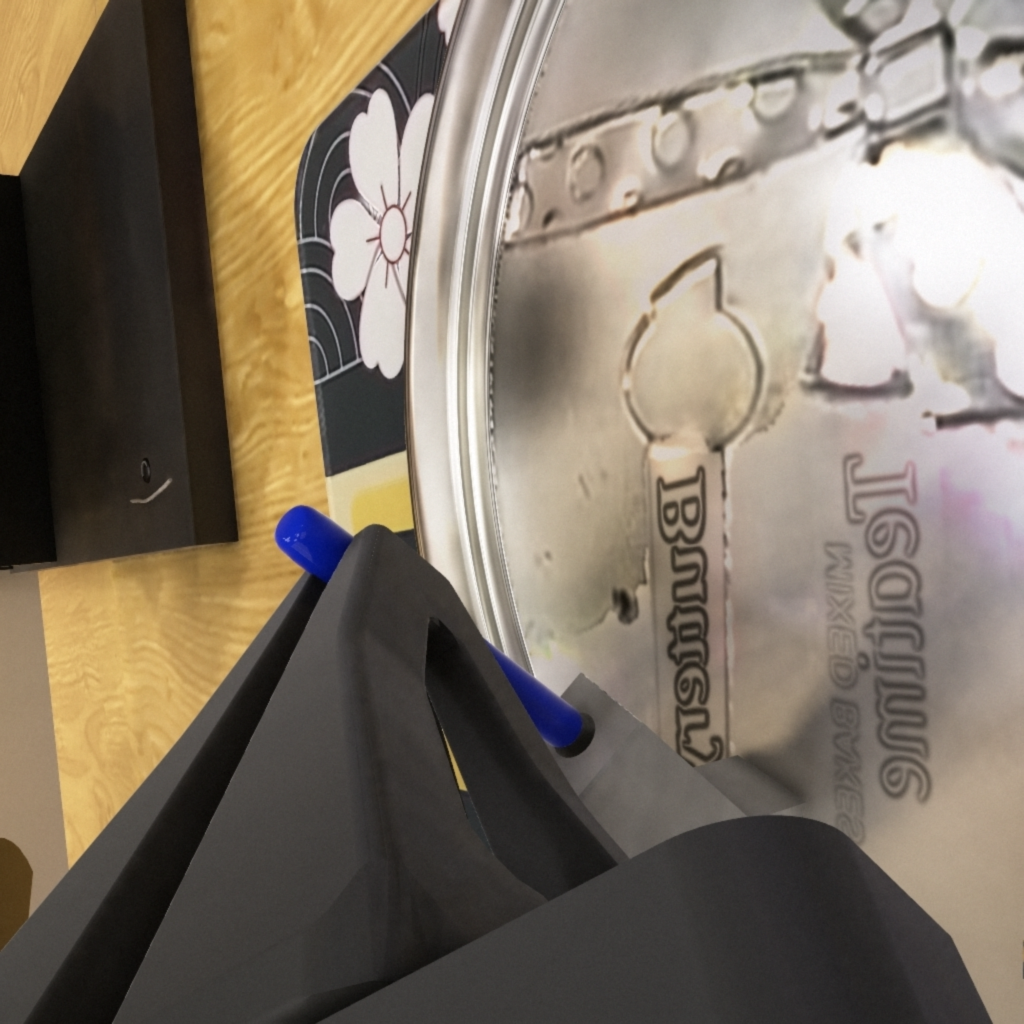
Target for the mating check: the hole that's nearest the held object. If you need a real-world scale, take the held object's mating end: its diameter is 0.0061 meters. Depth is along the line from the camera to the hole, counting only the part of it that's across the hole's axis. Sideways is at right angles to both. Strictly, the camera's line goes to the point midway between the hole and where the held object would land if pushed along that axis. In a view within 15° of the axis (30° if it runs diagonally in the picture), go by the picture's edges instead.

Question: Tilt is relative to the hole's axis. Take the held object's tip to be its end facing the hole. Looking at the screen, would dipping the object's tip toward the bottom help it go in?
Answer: Yes
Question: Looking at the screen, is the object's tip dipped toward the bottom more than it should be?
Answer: No
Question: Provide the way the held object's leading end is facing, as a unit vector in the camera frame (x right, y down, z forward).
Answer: [0.58, 0.53, 0.62]
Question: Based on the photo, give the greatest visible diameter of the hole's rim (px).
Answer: 50 px
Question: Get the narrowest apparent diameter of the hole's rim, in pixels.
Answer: 36 px
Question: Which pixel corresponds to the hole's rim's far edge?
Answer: [560, 723]
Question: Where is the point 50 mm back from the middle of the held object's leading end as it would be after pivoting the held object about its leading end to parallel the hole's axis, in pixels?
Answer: [326, 531]
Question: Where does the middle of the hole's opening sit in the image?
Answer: [574, 734]
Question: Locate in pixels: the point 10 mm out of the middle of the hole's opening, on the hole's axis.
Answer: [534, 701]
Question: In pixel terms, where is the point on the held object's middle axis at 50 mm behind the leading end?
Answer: [325, 549]
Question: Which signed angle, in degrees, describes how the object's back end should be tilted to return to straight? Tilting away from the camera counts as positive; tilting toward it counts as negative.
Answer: +3°
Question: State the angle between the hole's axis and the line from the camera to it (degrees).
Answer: 45°
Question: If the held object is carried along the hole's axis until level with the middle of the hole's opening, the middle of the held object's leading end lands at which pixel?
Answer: [572, 734]
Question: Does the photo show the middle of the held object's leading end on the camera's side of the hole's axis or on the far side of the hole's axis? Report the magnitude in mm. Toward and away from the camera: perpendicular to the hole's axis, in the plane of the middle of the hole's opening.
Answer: far side, 0.3 mm
